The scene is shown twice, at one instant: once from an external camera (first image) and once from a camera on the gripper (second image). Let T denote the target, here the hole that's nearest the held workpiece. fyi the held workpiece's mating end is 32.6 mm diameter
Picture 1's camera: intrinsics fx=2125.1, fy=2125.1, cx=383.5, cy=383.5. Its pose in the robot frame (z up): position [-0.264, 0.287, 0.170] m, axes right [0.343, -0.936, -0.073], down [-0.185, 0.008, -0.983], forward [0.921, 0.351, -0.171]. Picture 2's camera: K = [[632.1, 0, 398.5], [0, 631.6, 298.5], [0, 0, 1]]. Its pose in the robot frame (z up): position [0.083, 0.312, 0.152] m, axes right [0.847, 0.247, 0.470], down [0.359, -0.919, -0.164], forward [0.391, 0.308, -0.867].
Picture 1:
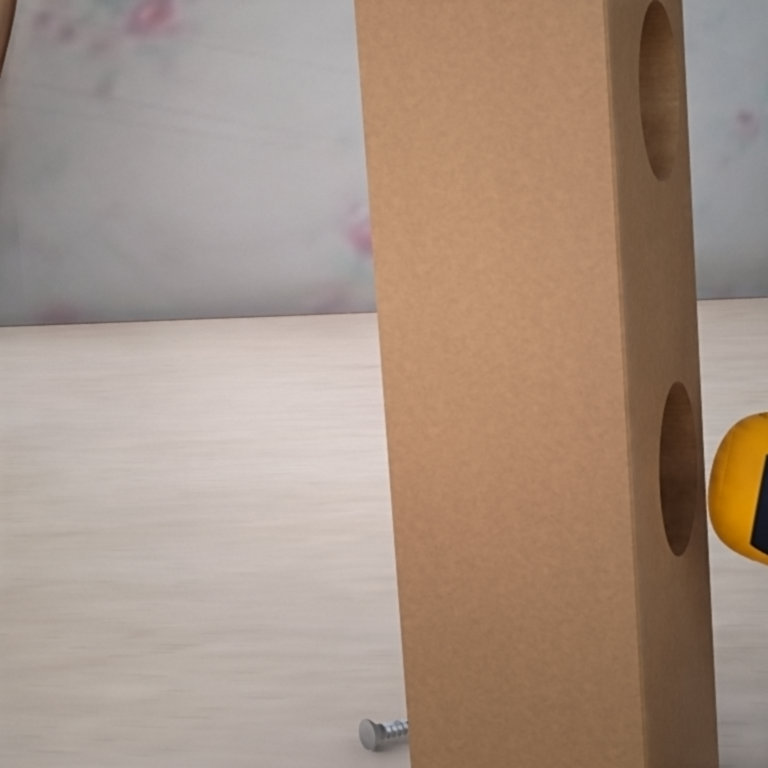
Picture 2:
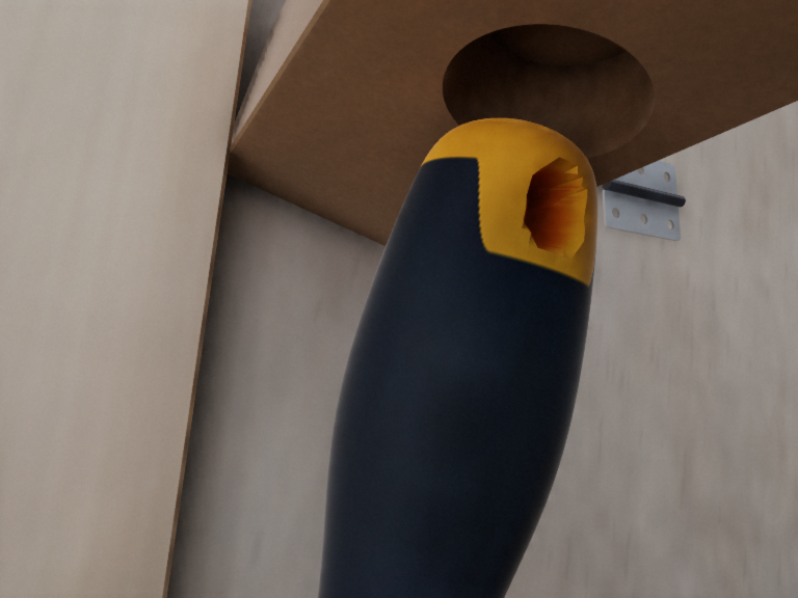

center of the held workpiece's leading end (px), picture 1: [710, 475]
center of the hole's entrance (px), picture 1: [678, 468]
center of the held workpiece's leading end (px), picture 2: [520, 131]
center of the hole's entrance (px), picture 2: [543, 102]
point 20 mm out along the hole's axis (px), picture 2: [519, 210]
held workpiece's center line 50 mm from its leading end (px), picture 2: [443, 442]
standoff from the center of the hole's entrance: 7 mm
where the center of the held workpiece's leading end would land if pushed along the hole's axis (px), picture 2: [528, 97]
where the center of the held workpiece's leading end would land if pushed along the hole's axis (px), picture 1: [676, 475]
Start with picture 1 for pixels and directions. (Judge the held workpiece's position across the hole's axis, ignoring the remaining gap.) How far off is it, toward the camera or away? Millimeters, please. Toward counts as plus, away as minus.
+2 mm
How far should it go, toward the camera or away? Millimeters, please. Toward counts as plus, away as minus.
-2 mm
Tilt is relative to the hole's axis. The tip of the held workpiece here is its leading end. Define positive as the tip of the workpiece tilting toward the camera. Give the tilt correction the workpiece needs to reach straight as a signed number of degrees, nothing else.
-9
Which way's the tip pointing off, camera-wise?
Toward the camera.
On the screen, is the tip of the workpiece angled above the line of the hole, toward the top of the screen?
Yes
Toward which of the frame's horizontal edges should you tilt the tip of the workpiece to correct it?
Toward the bottom edge
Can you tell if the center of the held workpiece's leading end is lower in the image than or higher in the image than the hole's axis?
lower
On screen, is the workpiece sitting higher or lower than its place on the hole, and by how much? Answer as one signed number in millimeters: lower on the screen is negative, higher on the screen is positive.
-1 mm
